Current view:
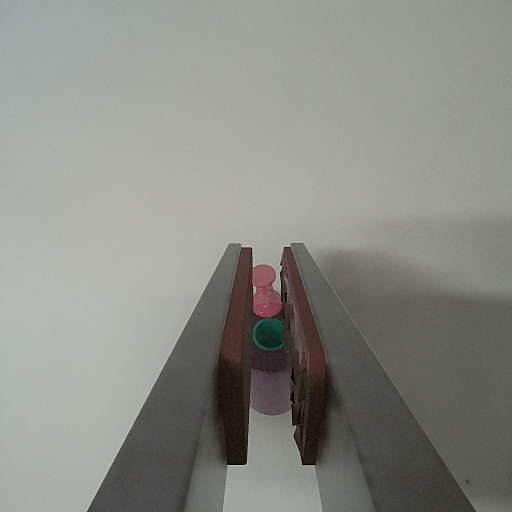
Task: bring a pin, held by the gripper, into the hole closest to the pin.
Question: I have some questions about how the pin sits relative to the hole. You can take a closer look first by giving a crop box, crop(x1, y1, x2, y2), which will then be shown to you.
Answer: crop(210, 250, 340, 380)
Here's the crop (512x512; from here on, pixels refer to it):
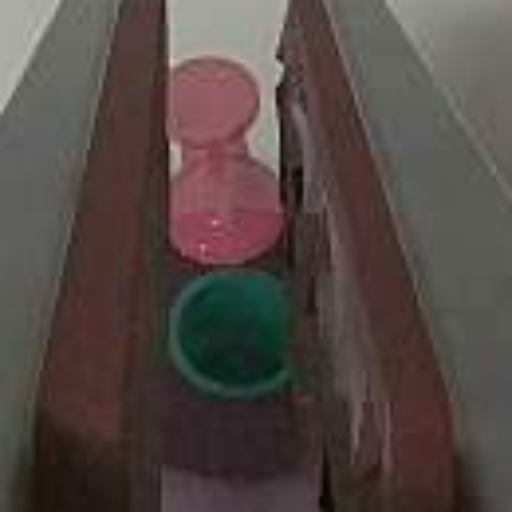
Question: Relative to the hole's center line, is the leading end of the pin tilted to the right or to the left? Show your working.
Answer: Leading end at (238, 292)
20 mm back along its center line: (210, 129)
If it were straight, that would be at (234, 123)
The difference has a component of 23.9 px to the left
At about 14.98 px/mm, that's 23.9 / 14.98 = 1.6 mm
Its tail end leans asin(1.6 / 20) = 5° that way, so its leading end points to the right
Answer: right
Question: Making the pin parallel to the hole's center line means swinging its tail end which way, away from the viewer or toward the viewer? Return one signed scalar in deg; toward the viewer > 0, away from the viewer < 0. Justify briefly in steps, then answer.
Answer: Leading end at (238, 292)
20 mm back along its center line: (210, 129)
If it were straight, that would be at (234, 123)
The difference has a component of 4.6 px toward the viewer
At about 11.21 px/mm, that's 4.6 / 11.21 = 0.4 mm
Its tail end leans asin(0.4 / 20) = 1° that way, so its leading end points away from the viewer
Answer: -1
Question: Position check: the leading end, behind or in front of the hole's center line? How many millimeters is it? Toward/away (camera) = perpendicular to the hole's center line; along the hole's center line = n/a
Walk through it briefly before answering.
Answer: Leading end at (238, 292), hole at (237, 329)
Gap along the axis ≈ 1.2 mm
Pushed straight in, it lands at (238, 301)
Its miss has a component of 28.0 px away from the viewer
Scale that way ≈ 11.06 px/mm
Offset = 28.0 / 11.06 = 2.5 mm
Answer: 2.5 mm behind
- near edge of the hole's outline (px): (239, 385)
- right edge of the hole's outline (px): (299, 328)
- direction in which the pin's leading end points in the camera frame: [0.13, 0.72, 0.69]
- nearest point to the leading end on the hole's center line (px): (237, 320)
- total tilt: 5°
